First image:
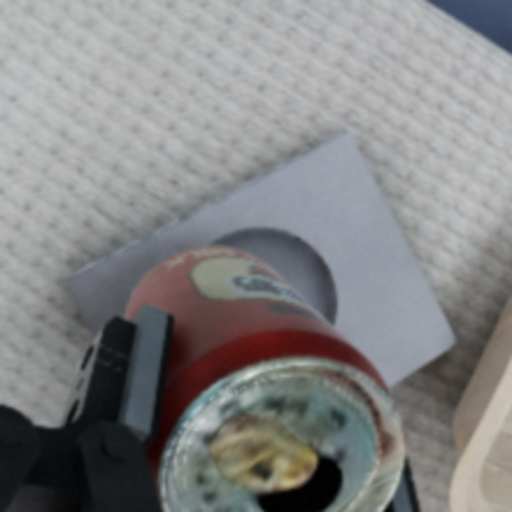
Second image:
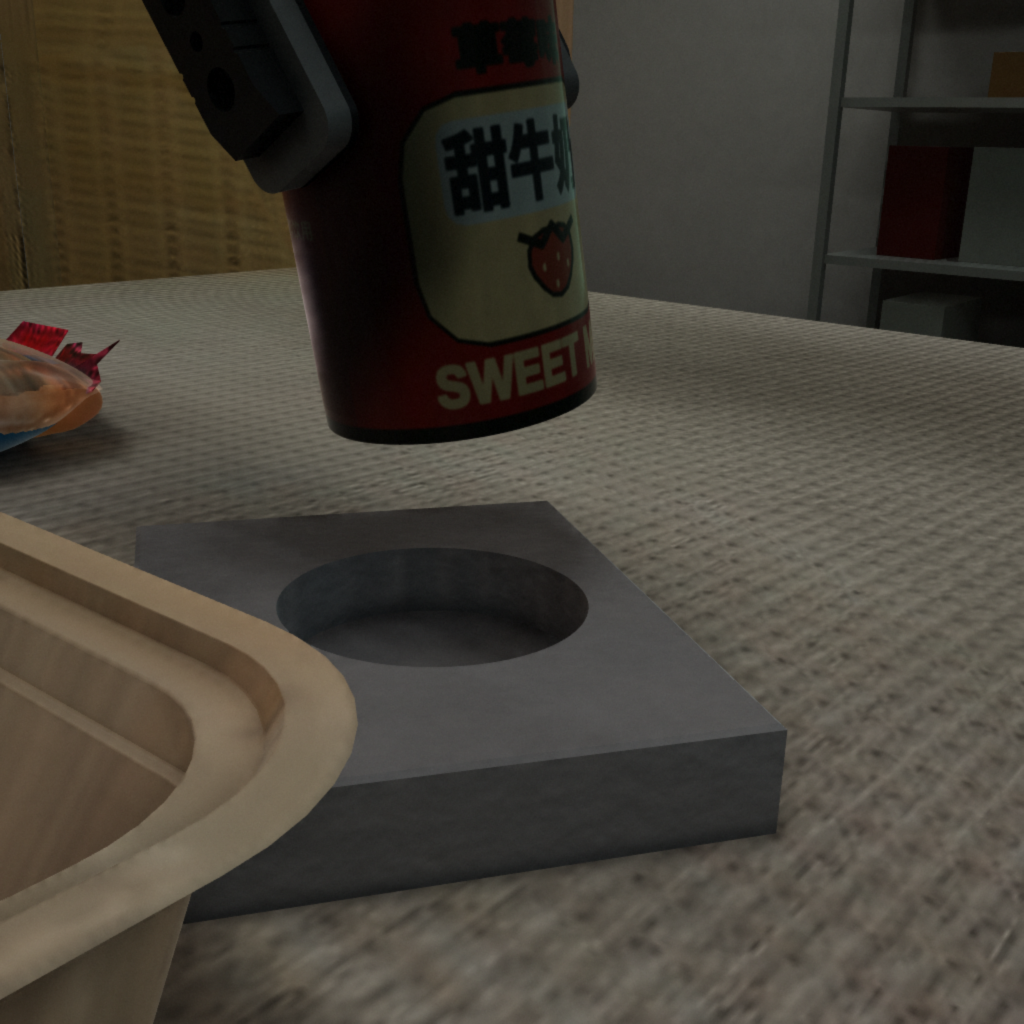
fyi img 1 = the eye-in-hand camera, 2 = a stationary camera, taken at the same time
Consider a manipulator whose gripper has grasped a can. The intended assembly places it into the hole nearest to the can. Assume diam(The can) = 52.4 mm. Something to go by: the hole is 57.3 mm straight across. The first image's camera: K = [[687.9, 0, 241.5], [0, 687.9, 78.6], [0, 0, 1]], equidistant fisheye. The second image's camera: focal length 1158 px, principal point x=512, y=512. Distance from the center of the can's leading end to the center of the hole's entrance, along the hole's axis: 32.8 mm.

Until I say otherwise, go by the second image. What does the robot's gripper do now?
Swing the can's rear end 9° right and 2° away from the camera, pivoting on its leading end. Move the can 5 mm left and 20 mm toward the camera. Then guide it straight in.
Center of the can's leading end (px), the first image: x=209, y=326
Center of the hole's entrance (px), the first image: x=259, y=307
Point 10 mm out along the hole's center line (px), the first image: x=263, y=311
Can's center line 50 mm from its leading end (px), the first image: x=245, y=395
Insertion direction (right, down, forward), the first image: [-0.14, 0.16, 0.98]
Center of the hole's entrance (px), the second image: x=433, y=599
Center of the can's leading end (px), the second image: x=462, y=403
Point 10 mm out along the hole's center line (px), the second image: x=434, y=549
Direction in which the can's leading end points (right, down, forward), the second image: [0.13, 0.93, 0.35]
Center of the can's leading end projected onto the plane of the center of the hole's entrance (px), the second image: x=460, y=562
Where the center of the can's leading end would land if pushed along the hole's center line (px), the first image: x=200, y=308
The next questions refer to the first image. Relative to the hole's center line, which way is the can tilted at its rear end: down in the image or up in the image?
Down
